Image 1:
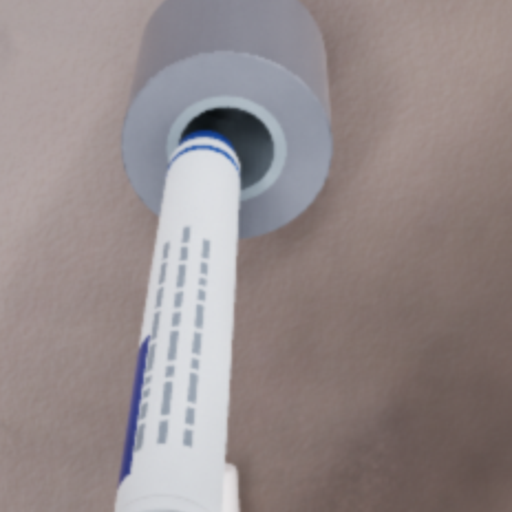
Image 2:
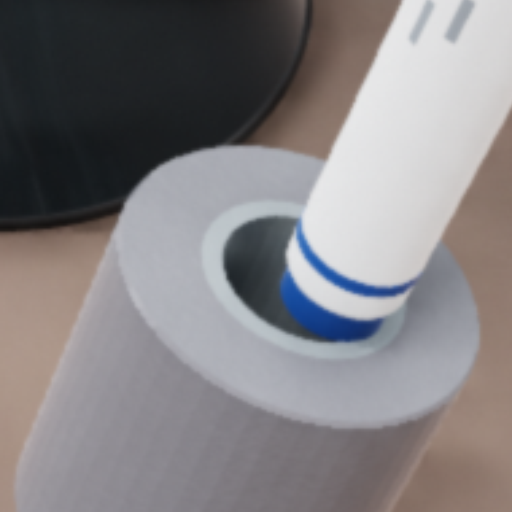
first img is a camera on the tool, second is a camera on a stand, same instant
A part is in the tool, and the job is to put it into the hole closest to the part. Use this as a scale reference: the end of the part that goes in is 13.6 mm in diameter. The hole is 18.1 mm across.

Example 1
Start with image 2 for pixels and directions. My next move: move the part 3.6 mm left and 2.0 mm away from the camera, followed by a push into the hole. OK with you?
Yes. It's already straight, so go ahead.
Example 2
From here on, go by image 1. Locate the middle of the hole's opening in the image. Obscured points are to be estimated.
(226, 150)
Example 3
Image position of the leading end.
(205, 156)
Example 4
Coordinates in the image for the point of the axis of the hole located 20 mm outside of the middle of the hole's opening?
(223, 202)
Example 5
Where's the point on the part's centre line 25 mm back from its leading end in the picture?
(198, 222)
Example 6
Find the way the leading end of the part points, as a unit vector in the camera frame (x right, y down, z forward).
[0.03, -0.45, 0.89]
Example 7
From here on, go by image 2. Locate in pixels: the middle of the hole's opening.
(305, 278)
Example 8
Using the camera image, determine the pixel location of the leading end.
(331, 303)
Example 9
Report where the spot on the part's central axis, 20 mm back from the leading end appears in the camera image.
(399, 169)
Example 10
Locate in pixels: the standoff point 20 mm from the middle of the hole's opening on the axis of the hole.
(372, 141)
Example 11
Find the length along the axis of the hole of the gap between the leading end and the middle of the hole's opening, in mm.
0.2
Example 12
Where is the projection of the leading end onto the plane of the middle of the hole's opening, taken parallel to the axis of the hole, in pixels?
(330, 304)
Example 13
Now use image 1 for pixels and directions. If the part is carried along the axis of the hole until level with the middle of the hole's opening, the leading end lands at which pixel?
(205, 156)
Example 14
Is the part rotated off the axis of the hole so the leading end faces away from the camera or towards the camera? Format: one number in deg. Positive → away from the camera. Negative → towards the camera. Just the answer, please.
0
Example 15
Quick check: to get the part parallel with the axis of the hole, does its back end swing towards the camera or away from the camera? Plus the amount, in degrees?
0°
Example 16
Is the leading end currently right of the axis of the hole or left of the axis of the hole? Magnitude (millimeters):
3.8 mm left
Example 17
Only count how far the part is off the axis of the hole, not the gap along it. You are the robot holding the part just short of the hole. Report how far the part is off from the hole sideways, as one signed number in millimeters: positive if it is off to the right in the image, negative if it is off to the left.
-3.8 mm
